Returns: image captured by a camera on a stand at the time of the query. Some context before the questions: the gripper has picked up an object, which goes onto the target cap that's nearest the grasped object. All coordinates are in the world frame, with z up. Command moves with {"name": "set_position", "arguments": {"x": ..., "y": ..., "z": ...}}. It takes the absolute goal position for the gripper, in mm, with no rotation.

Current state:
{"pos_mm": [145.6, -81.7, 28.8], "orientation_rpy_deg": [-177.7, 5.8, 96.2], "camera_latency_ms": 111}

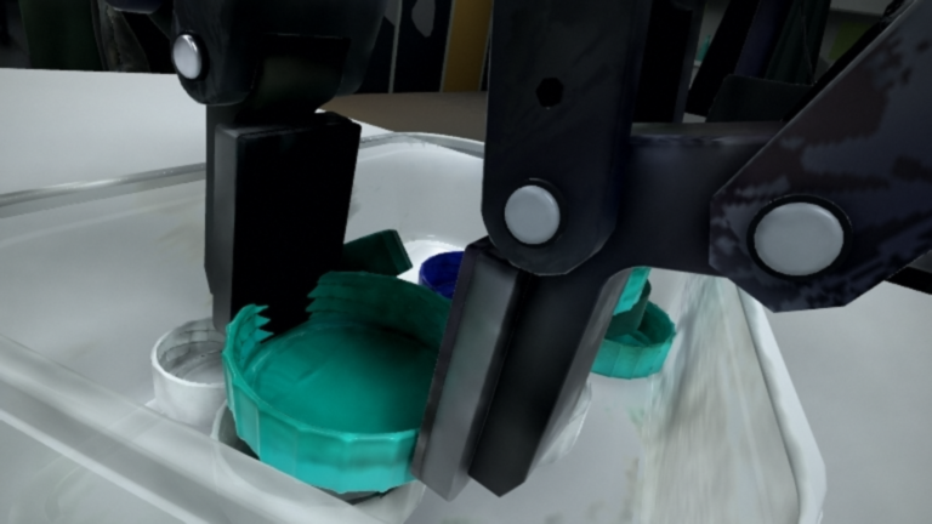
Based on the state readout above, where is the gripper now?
[145.6, -81.7, 28.8]
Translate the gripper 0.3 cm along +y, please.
{"name": "set_position", "arguments": {"x": 145.6, "y": -78.7, "z": 28.8}}
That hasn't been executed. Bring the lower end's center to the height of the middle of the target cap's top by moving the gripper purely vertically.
{"name": "set_position", "arguments": {"x": 145.6, "y": -81.7, "z": 18.3}}
